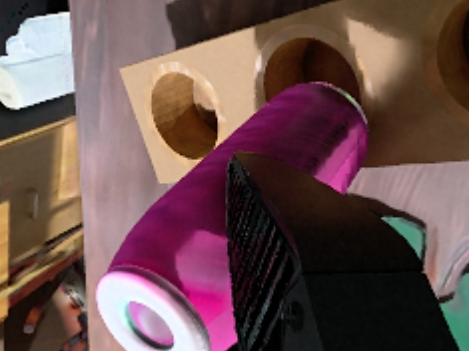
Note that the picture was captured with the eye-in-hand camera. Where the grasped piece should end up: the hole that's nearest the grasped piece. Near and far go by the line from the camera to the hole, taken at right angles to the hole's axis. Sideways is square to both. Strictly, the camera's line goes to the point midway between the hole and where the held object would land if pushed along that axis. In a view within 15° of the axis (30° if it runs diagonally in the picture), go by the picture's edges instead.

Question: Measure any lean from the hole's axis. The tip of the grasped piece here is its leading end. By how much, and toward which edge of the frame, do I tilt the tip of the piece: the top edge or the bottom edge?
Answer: 9° toward the bottom edge
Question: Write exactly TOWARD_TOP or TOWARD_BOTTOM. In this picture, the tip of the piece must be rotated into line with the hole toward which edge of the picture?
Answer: TOWARD_BOTTOM
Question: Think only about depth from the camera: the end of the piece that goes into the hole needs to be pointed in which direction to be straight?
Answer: Toward the camera
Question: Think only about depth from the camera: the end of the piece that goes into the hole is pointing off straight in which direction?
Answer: Away from the camera
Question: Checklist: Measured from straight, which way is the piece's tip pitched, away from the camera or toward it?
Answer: The tip is pitched 3° away from the camera.
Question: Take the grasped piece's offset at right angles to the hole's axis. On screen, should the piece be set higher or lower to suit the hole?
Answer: higher
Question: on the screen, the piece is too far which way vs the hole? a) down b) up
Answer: a
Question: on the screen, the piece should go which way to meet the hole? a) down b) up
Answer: b
